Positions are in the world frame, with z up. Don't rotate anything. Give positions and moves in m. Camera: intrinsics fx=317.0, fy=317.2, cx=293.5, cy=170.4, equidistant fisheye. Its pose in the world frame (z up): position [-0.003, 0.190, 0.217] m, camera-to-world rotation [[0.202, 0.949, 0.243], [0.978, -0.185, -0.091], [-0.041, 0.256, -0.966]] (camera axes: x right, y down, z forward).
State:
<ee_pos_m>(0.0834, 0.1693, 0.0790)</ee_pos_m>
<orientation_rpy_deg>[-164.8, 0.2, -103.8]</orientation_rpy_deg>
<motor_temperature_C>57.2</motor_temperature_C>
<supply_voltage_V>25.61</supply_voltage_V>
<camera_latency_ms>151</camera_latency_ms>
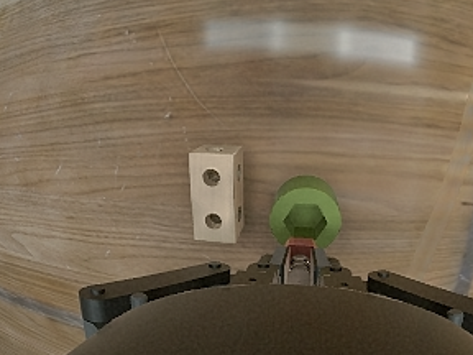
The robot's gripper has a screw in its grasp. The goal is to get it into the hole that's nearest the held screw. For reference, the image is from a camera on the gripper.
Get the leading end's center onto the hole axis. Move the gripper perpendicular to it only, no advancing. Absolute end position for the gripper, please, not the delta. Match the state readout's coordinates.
(0.0729, 0.1743, 0.0790)
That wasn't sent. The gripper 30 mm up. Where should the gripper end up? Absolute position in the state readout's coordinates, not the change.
(0.0834, 0.1693, 0.1090)
